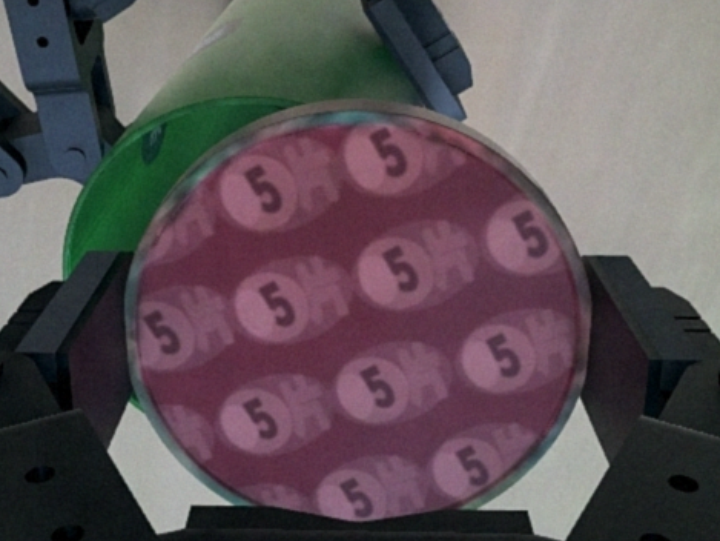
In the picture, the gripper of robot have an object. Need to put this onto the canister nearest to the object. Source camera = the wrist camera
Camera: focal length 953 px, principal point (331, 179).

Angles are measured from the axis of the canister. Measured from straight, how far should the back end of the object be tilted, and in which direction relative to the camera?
4°, away from the camera
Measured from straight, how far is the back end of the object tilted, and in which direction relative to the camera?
4°, toward the camera
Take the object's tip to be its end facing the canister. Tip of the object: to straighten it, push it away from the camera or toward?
Toward
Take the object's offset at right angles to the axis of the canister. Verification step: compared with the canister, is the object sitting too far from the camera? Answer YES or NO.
NO
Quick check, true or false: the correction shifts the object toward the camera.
False
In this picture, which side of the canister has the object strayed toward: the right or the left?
It has strayed toward the right.
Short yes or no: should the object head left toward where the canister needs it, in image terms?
Yes
